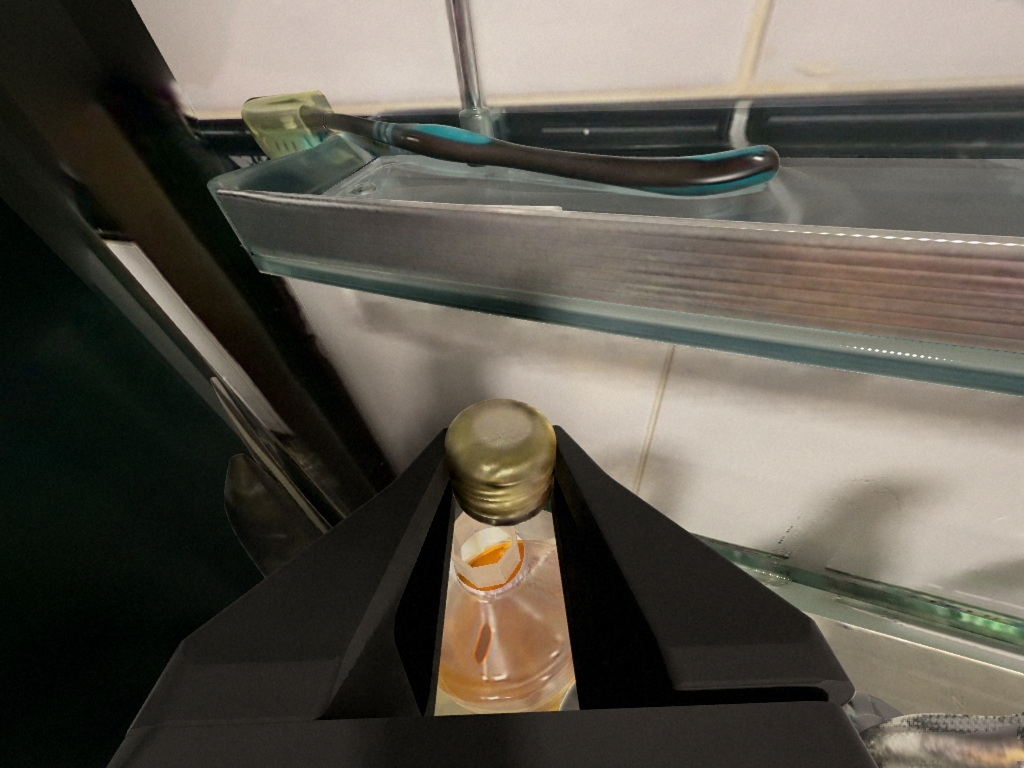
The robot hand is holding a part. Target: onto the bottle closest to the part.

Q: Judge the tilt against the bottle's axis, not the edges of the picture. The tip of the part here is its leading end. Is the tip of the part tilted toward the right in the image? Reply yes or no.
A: no

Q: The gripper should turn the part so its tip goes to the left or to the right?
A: So the tip goes to the right.

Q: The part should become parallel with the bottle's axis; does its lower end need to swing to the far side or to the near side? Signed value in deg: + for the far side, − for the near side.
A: -2

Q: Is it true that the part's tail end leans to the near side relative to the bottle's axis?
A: Yes

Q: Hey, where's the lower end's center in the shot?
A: (502, 477)

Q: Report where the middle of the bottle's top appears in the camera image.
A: (482, 535)

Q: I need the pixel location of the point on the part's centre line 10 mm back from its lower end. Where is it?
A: (502, 457)

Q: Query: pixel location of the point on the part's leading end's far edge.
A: (490, 437)

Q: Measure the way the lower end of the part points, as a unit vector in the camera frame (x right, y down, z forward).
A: [-0.01, 0.69, 0.72]

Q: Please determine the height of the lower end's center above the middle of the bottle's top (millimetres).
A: 29.9

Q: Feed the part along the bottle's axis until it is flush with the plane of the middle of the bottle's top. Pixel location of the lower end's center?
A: (513, 525)

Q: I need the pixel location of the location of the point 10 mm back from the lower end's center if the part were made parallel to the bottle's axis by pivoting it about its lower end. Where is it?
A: (498, 457)
